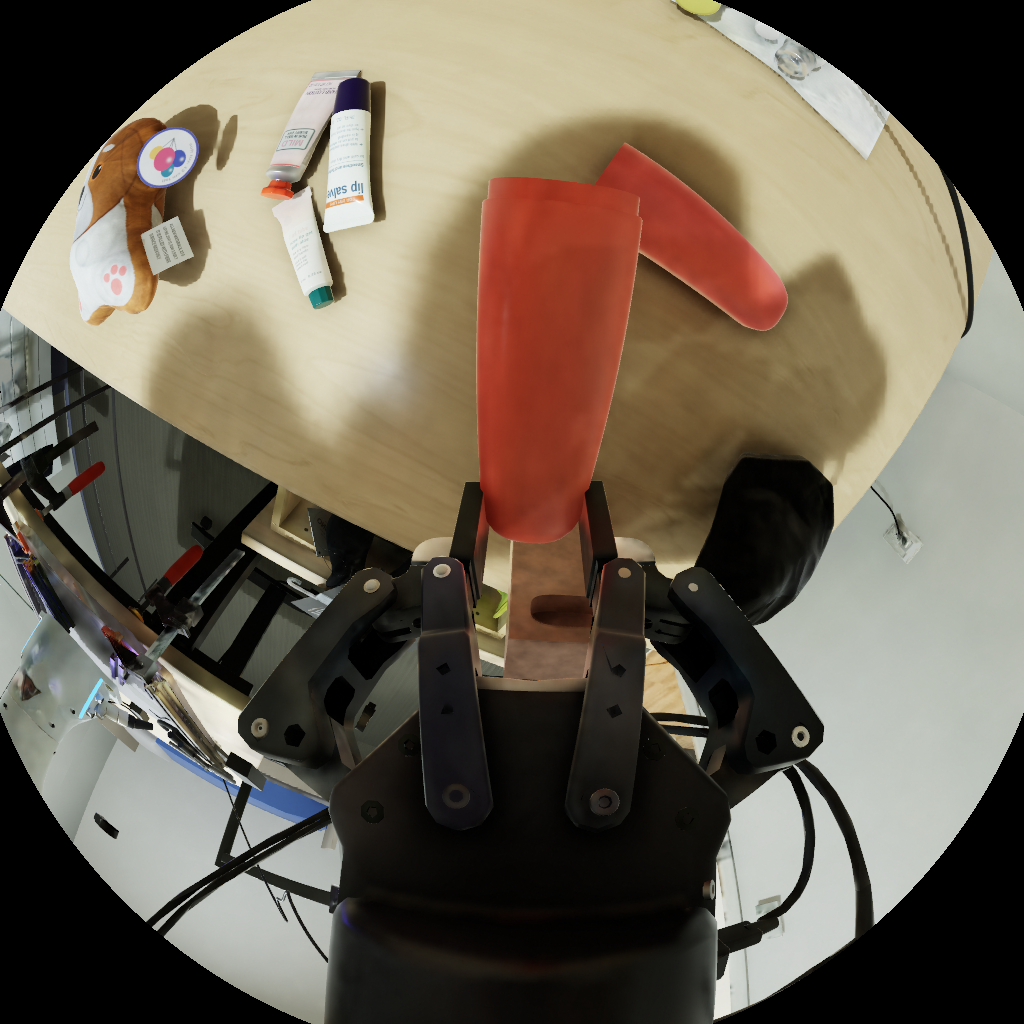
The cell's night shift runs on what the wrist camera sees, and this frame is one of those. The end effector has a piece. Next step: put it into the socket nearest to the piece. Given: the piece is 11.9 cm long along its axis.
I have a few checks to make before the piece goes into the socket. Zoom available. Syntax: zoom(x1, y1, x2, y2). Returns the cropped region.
zoom(140, 200, 710, 770)
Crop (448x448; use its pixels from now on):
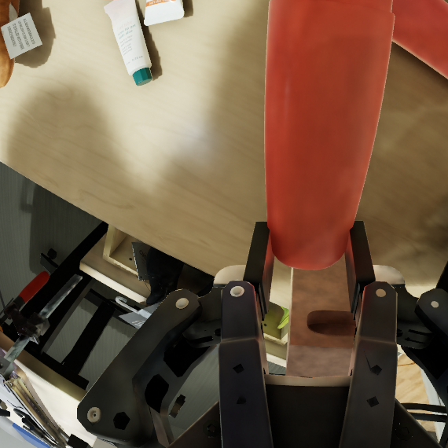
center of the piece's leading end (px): (305, 264)
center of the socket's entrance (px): (339, 322)
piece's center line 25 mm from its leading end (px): (310, 221)
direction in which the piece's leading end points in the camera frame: [-0.06, 0.80, 0.60]
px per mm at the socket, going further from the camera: 1.4
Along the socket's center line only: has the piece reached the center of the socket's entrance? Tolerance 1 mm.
no
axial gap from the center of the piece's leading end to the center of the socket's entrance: 28 mm
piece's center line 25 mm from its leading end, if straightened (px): (311, 219)
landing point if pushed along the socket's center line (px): (299, 305)
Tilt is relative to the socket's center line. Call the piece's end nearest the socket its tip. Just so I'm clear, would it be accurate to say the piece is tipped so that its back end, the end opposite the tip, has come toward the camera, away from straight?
Yes
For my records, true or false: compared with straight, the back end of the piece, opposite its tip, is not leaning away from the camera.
True
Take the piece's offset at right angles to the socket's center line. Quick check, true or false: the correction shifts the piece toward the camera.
True
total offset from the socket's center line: 24 mm
